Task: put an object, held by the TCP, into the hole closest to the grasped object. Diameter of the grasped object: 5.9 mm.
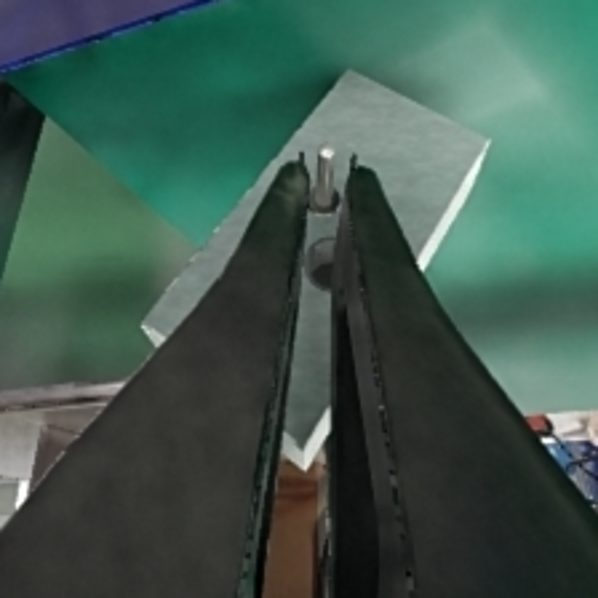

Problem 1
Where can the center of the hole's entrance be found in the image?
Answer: (332, 263)

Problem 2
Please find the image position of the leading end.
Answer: (323, 204)

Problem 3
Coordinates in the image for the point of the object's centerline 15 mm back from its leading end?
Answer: (325, 162)

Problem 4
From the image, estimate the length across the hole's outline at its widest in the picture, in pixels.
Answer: 51

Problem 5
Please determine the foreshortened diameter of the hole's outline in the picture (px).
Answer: 48

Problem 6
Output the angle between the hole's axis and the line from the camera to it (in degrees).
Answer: 22.0

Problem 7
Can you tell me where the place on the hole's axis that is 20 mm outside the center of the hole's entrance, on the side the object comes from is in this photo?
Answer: (335, 220)

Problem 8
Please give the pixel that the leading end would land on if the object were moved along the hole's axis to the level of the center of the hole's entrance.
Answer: (322, 254)

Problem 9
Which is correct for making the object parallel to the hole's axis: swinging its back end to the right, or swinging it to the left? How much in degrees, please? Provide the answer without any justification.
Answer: 1.0 degrees left

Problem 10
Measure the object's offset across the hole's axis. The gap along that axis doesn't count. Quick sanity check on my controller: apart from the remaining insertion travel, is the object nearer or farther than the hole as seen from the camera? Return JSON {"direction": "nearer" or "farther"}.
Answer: {"direction": "farther"}

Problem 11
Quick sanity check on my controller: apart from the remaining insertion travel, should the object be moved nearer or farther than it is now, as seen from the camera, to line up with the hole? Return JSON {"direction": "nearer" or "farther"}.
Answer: {"direction": "nearer"}

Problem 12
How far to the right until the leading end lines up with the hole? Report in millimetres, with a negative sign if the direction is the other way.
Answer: 2.3

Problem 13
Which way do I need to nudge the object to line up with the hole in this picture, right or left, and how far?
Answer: Right, 2.3 mm
